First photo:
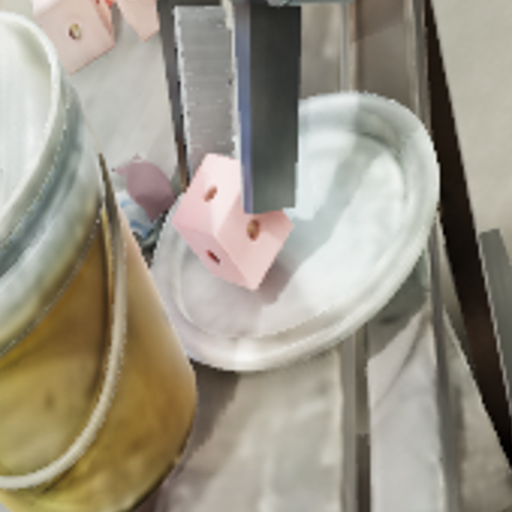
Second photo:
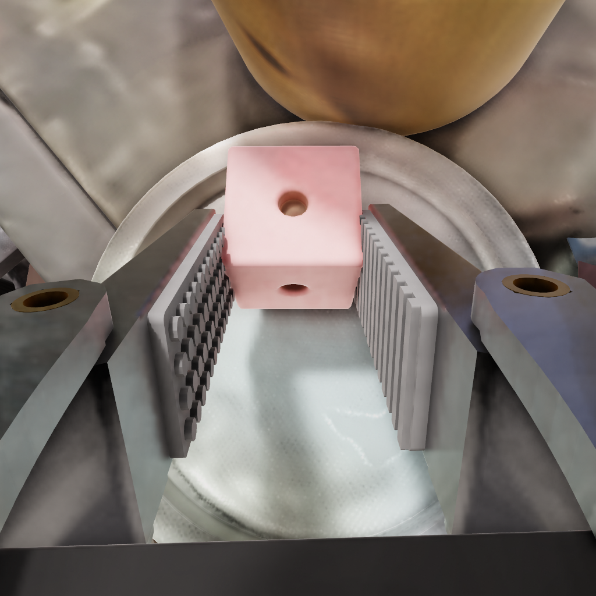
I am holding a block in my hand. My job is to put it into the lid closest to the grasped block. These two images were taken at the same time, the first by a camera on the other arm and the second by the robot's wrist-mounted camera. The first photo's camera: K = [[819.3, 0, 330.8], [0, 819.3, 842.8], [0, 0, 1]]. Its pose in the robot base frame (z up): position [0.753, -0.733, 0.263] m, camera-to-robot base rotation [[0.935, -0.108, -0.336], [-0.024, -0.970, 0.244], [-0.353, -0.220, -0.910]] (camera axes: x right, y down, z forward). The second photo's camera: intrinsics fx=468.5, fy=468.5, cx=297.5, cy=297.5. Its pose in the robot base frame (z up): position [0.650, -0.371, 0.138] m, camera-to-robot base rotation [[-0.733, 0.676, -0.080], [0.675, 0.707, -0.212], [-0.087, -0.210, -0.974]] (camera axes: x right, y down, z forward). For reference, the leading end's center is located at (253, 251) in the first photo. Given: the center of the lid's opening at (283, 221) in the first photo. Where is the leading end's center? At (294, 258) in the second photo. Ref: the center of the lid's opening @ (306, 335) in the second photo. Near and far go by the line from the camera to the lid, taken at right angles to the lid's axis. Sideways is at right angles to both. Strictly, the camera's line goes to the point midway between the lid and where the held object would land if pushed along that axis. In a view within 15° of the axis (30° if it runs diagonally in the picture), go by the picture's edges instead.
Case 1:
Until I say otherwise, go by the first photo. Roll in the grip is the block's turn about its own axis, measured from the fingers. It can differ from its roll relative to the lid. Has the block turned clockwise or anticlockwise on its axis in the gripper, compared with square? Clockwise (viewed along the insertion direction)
Clockwise
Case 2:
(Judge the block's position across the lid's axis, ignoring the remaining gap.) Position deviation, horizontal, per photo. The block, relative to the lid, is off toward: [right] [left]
Left
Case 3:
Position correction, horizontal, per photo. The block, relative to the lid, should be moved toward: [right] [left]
Right
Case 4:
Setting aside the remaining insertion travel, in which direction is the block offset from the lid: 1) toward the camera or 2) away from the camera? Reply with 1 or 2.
1
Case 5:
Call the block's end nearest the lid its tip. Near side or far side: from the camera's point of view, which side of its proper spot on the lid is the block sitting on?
Near side
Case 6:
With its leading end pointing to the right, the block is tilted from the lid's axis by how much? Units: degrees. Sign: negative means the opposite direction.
+8.9
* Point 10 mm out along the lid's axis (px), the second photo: (304, 330)
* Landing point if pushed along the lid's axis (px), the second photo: (296, 264)
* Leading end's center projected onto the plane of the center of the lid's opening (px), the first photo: (258, 262)
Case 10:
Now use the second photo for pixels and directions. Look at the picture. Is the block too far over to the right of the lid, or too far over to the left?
left
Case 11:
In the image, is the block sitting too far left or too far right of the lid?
Left
